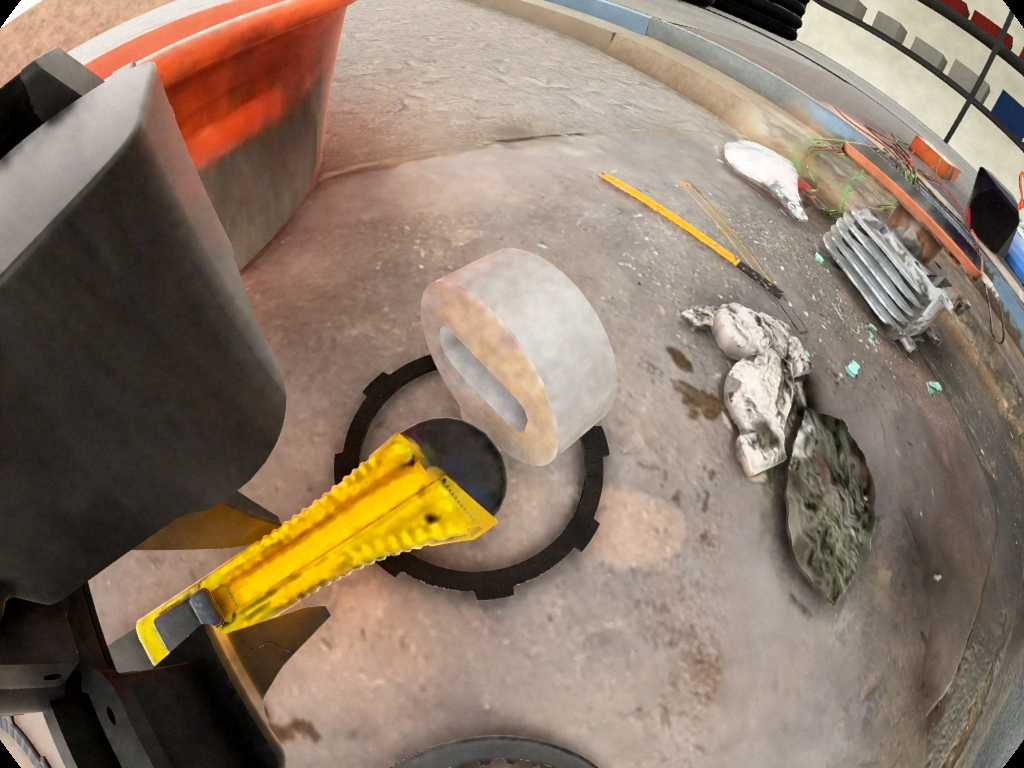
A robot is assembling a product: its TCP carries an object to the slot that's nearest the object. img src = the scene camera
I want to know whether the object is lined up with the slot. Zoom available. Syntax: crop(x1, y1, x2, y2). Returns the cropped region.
crop(180, 238, 710, 768)
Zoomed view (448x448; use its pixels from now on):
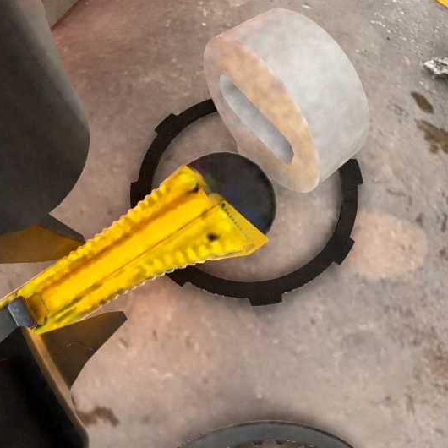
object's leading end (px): (265, 175)
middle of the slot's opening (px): (253, 119)
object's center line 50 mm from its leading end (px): (162, 243)
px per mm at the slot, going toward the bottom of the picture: 2.6
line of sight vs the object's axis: 77°
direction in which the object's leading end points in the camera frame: [0.79, -0.51, 0.33]
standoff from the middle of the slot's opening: 4.5 mm
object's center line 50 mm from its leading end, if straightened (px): (165, 249)
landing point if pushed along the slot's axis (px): (273, 169)
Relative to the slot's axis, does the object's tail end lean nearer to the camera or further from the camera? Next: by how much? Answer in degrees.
further, 5°
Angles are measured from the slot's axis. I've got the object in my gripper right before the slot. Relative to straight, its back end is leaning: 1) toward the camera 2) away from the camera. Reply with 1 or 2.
2
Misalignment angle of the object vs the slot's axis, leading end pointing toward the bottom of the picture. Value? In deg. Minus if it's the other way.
+2
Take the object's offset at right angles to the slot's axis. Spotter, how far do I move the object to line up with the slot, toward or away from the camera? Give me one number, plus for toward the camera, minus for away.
+13.7 mm
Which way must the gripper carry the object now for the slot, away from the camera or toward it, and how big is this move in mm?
Toward the camera, 13.7 mm.
